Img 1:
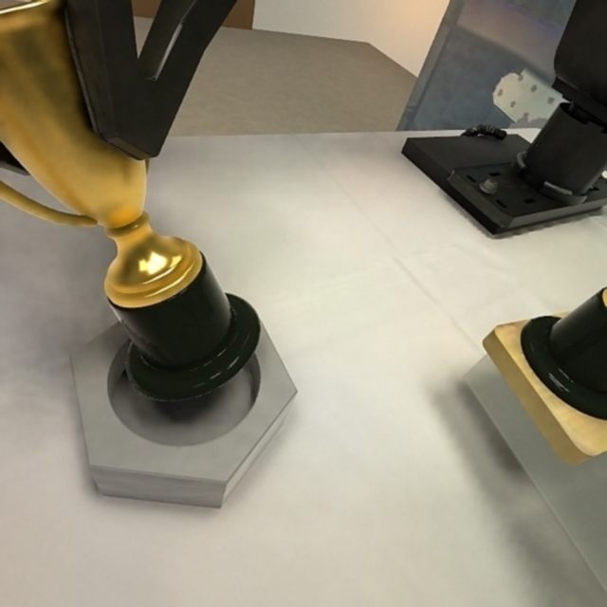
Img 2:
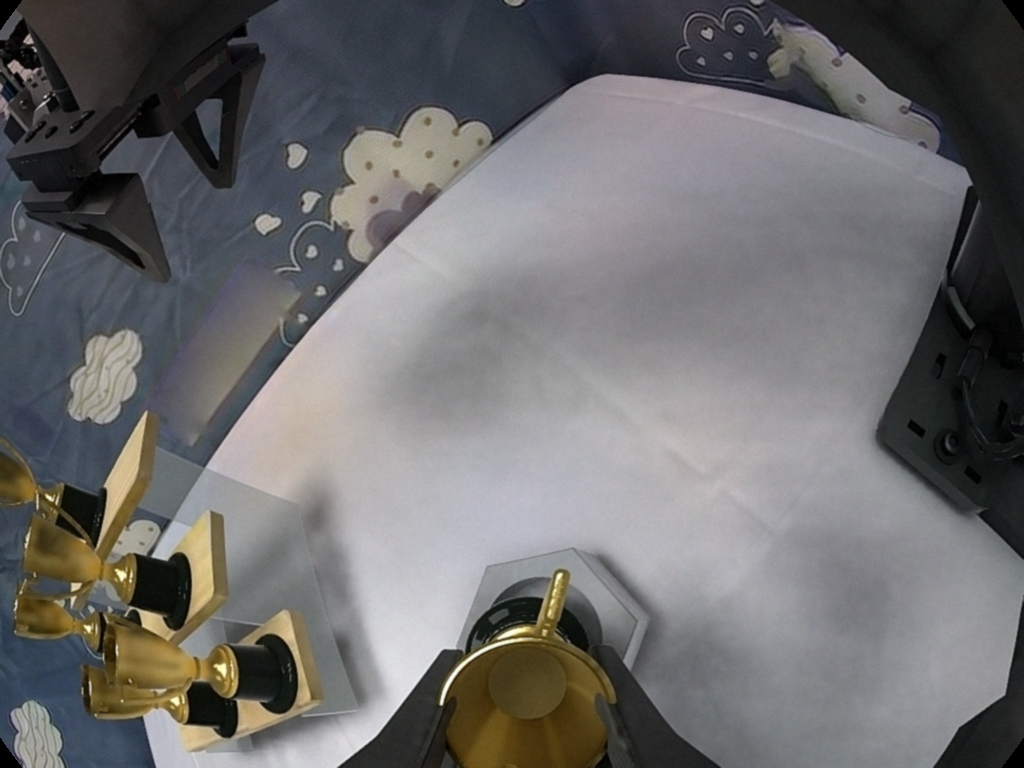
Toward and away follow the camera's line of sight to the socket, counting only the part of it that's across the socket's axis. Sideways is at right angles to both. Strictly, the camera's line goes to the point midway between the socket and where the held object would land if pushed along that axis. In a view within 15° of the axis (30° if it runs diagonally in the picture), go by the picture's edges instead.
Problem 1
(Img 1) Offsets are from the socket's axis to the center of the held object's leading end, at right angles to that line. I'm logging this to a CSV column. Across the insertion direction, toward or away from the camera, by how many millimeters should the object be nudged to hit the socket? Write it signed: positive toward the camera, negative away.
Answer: 5.9

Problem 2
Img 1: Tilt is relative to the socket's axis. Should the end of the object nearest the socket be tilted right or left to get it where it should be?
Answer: left

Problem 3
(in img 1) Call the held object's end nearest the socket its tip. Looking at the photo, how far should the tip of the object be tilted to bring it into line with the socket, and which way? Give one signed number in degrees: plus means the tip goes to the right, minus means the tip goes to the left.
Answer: -23°

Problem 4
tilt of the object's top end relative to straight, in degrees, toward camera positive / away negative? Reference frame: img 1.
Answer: -10°

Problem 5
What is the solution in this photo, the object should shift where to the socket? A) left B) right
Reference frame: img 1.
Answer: A

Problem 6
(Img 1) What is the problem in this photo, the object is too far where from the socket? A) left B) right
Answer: B

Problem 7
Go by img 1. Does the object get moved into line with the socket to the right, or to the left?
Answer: left
